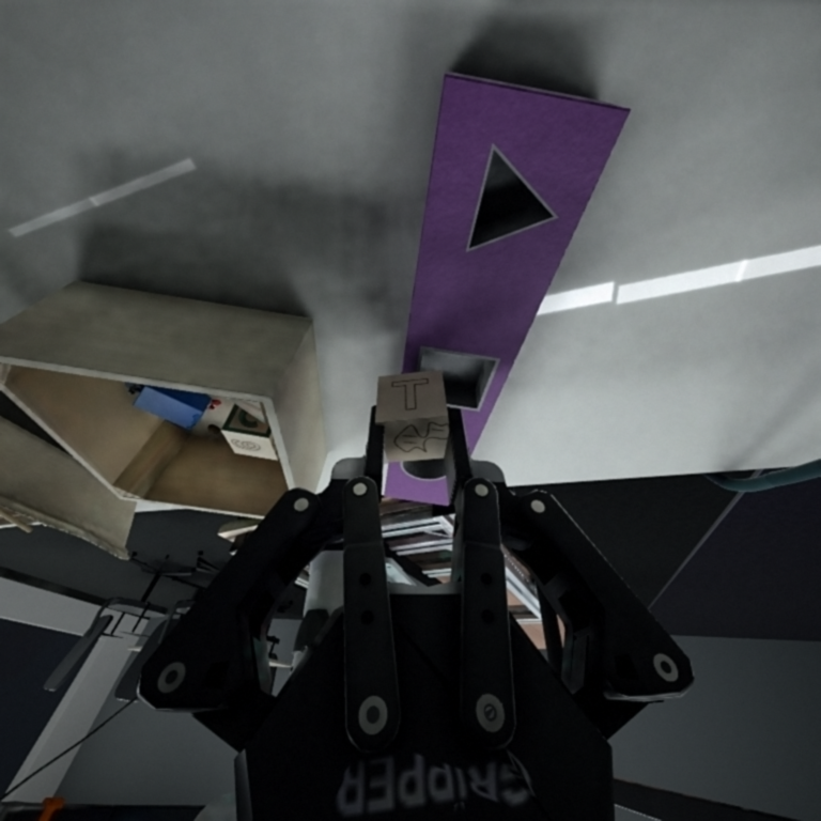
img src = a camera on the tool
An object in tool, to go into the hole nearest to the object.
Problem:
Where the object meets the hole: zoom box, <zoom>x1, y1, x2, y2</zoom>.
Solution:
<zoom>290, 230, 540, 480</zoom>
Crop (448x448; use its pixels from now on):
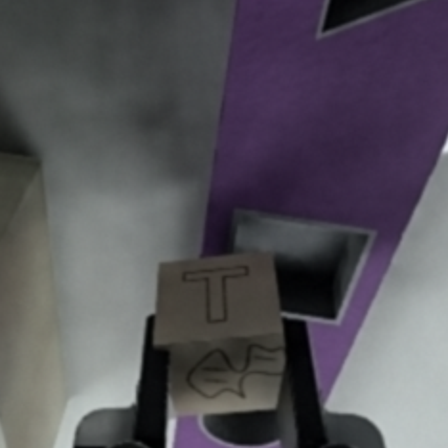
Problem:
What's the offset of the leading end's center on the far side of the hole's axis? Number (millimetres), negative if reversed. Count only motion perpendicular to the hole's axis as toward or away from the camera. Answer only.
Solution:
0.7
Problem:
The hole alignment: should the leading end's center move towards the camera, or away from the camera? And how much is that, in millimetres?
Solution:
Towards, 0.7 mm
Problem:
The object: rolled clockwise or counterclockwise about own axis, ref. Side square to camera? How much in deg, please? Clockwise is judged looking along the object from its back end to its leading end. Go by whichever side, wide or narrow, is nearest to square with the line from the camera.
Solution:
Counterclockwise, 6.0°
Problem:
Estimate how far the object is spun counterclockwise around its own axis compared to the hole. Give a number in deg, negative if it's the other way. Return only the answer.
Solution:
14.8
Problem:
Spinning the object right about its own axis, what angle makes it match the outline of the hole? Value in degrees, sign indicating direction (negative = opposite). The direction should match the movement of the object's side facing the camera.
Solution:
14.8
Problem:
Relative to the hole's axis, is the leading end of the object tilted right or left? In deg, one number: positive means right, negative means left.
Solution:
-5.6
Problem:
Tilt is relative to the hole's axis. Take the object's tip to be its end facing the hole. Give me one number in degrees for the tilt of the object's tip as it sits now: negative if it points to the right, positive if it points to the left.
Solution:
+5.6°
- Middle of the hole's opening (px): (291, 271)
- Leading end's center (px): (222, 295)
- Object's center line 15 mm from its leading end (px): (223, 335)
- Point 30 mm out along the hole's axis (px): (291, 350)
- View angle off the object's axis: 43.6°
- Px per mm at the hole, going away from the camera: 2.6
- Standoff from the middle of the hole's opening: 10.9 mm
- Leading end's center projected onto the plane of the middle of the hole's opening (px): (225, 269)
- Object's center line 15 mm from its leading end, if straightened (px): (217, 335)
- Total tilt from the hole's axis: 5.6°
